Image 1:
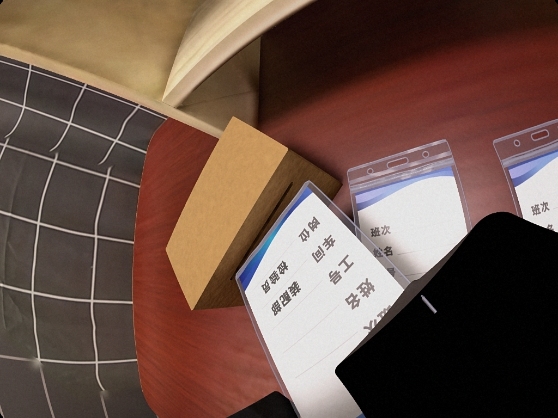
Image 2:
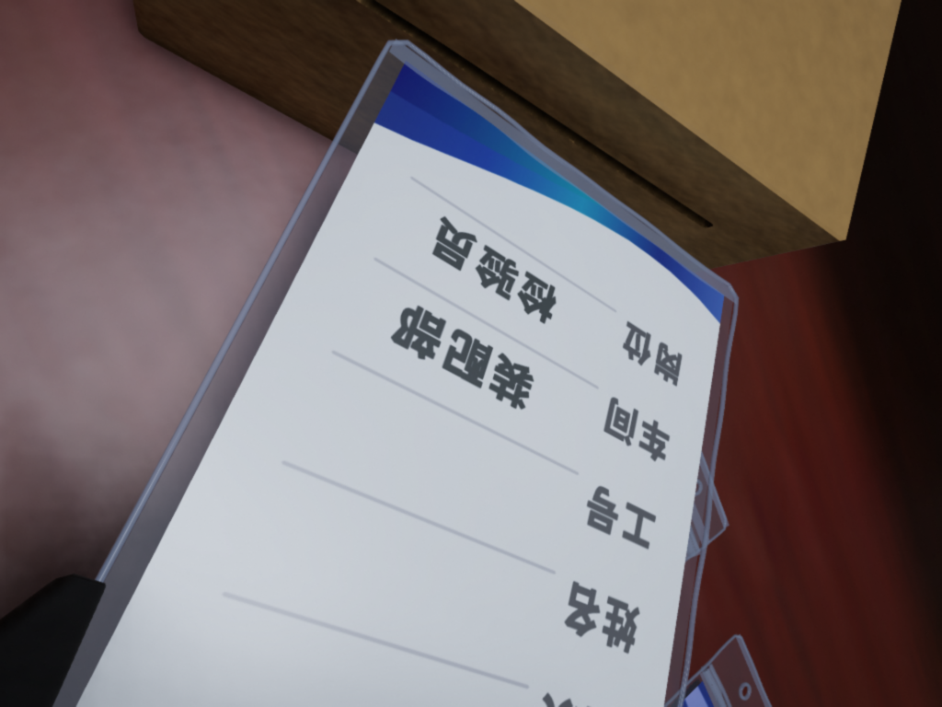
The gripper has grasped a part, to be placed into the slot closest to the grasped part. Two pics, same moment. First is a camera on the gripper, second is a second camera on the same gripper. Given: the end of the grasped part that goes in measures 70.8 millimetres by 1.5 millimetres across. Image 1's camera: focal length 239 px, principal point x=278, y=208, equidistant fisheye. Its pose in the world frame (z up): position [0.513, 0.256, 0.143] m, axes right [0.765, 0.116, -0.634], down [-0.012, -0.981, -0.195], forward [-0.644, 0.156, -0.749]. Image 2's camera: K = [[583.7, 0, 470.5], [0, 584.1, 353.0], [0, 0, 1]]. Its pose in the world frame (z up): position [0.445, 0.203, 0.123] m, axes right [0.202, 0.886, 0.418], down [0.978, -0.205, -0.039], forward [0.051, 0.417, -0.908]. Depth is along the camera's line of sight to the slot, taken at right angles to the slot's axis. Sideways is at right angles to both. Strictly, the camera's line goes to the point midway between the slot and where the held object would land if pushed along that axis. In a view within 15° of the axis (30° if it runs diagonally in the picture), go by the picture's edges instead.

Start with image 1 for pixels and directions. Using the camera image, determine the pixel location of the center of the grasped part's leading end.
x=267, y=232
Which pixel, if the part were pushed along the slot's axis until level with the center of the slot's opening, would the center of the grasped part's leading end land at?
x=260, y=224
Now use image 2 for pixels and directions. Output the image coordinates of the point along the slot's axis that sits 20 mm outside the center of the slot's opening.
x=512, y=234
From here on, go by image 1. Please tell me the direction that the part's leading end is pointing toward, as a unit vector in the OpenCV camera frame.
[-0.39, -0.54, 0.74]
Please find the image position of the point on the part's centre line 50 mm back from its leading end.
x=312, y=308
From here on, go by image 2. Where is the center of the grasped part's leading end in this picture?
x=590, y=179
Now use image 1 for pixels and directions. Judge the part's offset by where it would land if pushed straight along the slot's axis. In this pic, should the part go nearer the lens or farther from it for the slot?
Farther
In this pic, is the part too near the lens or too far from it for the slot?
Too near
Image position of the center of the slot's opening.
x=258, y=235
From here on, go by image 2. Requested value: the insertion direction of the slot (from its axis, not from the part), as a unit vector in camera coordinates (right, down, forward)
[0.33, -0.93, 0.19]
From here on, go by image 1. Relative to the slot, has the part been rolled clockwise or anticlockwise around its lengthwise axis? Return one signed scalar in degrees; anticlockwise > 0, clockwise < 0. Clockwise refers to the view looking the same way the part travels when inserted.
-1
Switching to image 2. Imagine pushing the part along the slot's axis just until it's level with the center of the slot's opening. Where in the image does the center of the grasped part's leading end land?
x=604, y=137
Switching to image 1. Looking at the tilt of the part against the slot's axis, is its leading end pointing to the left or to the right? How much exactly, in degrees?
Right, 9 degrees
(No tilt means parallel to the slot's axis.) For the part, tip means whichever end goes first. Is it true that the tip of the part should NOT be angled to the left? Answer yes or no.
no
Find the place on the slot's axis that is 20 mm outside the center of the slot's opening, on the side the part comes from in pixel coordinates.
x=278, y=258
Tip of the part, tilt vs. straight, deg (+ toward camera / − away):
-9°
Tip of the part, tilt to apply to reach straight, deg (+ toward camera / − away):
9°
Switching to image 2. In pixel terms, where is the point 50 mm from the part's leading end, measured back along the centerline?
x=501, y=490
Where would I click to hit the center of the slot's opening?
x=552, y=122
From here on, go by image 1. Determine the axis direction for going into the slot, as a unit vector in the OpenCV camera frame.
[-0.57, -0.54, 0.62]
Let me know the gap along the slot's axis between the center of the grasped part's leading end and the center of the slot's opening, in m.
0.0075 m
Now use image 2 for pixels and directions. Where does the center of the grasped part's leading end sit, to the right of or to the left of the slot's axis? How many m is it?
Right, 0.0085 m
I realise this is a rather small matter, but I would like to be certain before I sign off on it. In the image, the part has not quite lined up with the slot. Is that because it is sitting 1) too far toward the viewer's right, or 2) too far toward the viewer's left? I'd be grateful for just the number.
1
